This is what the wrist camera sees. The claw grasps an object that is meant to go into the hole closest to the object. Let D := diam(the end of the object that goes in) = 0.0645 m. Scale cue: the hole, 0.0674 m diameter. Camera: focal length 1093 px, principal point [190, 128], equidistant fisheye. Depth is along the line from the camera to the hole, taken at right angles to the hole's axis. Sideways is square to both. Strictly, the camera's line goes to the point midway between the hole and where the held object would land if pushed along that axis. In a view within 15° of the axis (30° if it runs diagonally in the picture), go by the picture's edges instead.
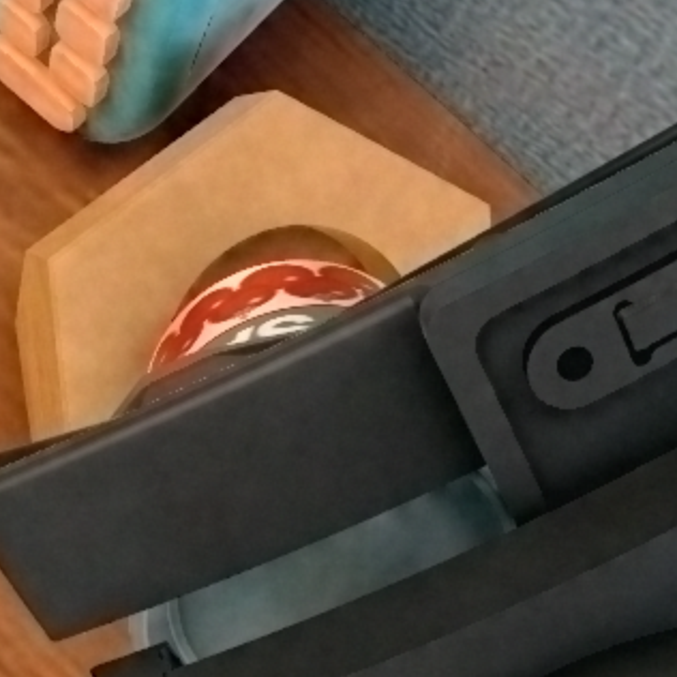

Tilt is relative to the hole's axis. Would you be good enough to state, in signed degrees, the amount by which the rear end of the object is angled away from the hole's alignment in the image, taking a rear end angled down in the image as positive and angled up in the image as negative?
+18°

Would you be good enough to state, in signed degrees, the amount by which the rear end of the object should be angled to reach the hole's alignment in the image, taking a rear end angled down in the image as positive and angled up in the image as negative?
-18°

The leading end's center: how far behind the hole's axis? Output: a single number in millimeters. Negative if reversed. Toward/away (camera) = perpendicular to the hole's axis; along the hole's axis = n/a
-6.0

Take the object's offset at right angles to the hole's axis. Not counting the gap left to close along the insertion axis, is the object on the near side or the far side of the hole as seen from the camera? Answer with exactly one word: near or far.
near

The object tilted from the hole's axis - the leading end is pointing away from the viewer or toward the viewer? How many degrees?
Away, 12°
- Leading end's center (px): [294, 402]
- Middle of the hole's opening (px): [300, 369]
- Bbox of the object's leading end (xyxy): [144, 259, 441, 529]
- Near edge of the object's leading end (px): [162, 335]
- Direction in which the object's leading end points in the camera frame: [-0.02, -0.16, 0.99]
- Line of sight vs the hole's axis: 27°
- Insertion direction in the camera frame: [-0.33, 0.03, 0.94]
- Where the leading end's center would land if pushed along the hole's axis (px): [266, 388]
